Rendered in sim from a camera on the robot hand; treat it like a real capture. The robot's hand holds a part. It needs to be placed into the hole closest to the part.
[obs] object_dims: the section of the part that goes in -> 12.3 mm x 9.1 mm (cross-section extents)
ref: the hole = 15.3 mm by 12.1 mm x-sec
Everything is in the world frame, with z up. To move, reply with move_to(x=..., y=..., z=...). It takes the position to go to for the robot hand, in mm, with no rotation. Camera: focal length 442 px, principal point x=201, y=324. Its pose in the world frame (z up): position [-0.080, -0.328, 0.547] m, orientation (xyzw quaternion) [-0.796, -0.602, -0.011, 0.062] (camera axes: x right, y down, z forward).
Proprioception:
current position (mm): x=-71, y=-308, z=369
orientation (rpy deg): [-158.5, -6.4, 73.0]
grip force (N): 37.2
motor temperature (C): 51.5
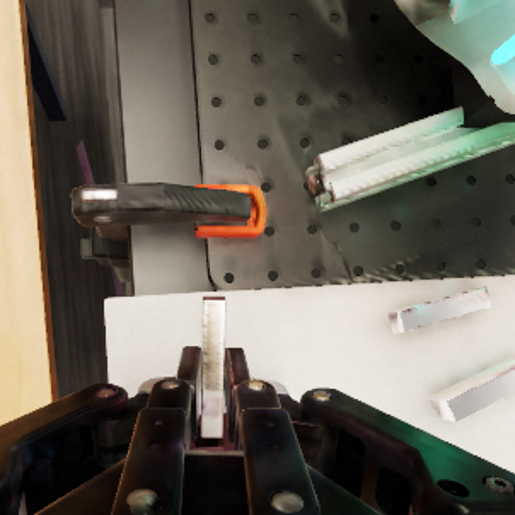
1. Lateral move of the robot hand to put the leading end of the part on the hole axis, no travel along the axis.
move_to(x=-71, y=-310, z=369)
